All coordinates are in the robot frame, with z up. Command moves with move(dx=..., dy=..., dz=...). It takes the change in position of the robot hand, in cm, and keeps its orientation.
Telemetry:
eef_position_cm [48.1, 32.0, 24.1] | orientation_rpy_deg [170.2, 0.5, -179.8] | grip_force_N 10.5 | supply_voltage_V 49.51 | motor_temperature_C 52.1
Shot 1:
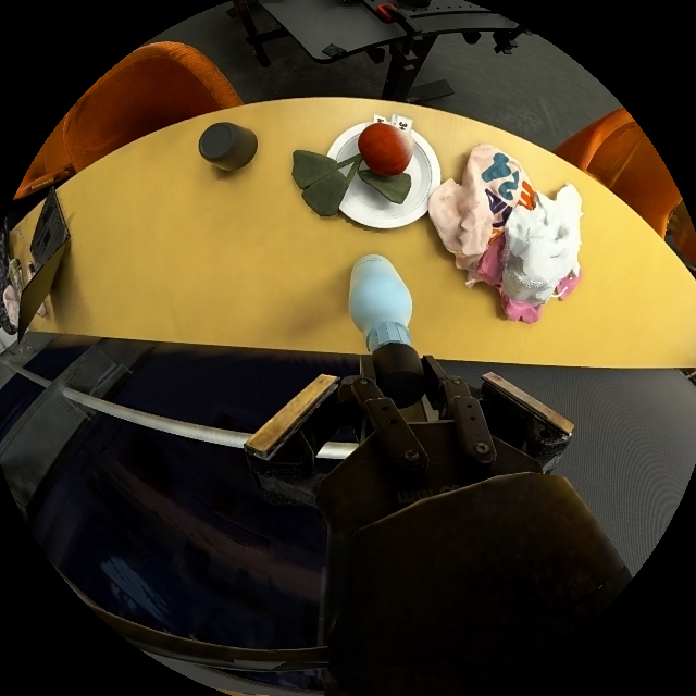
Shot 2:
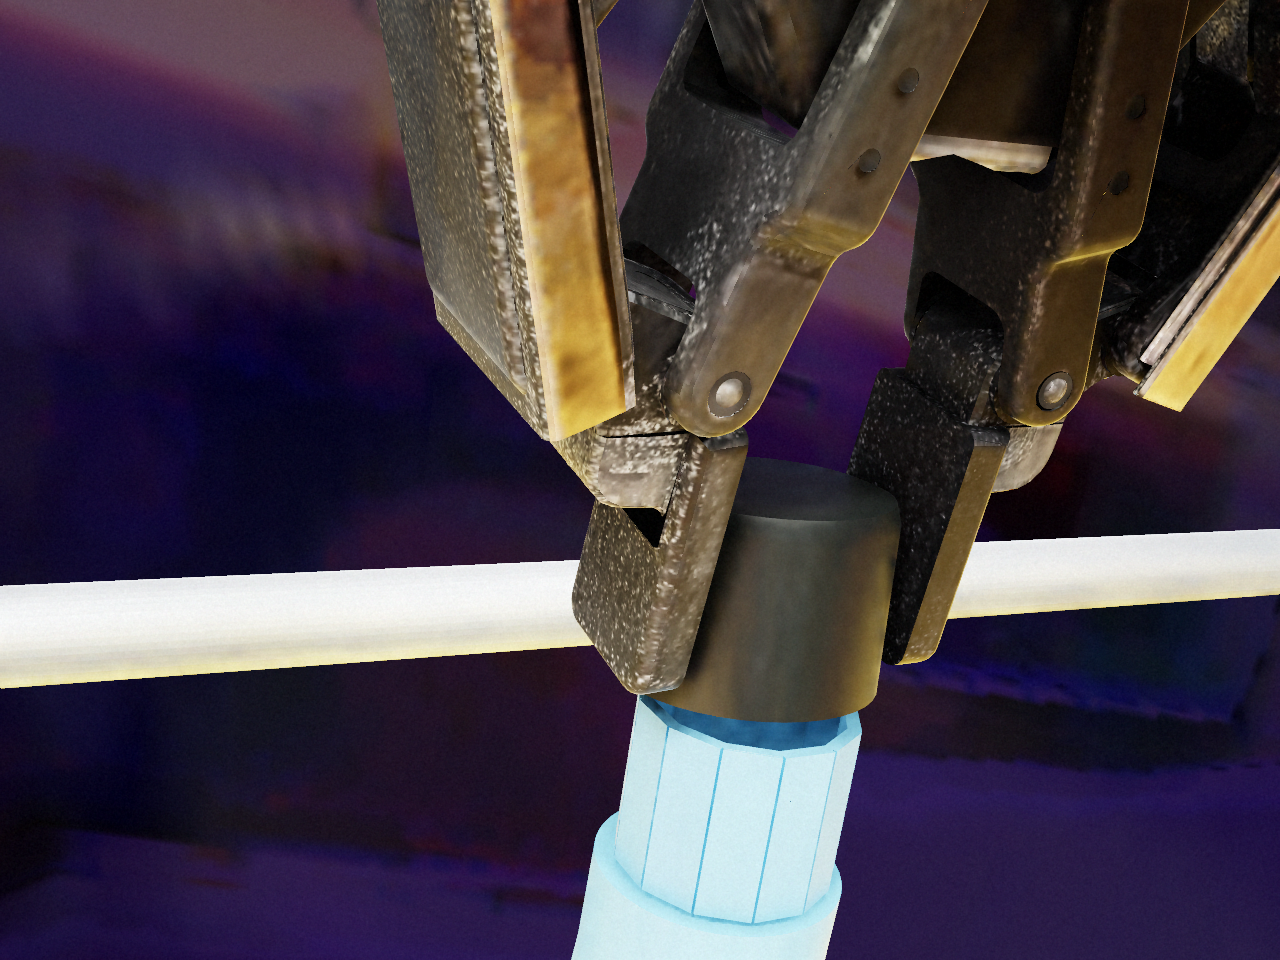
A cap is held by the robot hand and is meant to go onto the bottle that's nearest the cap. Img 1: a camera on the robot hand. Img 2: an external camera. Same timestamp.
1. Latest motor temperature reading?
52.1 C
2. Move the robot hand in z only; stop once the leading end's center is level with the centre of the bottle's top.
move(dx=0.0, dy=0.0, dz=-0.4)
